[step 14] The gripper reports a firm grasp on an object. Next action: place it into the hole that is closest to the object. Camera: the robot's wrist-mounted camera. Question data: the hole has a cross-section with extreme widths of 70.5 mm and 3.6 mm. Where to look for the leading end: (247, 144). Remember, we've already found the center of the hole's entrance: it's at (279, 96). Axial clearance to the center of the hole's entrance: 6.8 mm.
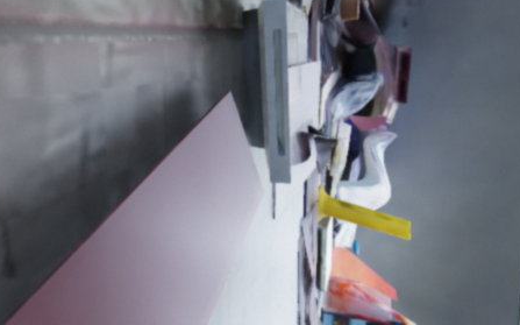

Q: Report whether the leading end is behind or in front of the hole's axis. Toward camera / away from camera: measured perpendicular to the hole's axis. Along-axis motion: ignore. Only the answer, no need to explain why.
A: Behind

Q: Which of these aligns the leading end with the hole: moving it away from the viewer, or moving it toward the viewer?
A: Toward

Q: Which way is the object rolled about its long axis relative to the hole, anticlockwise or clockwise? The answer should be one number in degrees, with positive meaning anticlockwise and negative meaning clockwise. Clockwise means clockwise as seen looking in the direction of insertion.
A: 11

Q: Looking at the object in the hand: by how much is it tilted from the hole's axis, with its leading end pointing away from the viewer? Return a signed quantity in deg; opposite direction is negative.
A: -9

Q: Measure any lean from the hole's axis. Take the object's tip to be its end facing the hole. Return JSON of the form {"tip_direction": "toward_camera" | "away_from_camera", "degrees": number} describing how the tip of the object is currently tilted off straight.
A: {"tip_direction": "toward_camera", "degrees": 9}

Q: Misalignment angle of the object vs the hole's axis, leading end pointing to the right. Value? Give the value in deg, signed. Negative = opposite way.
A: 23
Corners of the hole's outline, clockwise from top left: (273, 29), (281, 28), (285, 155), (278, 155)
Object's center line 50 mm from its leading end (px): (204, 215)
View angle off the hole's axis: 16 degrees
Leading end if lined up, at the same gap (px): (281, 99)
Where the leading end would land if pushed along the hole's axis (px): (247, 139)
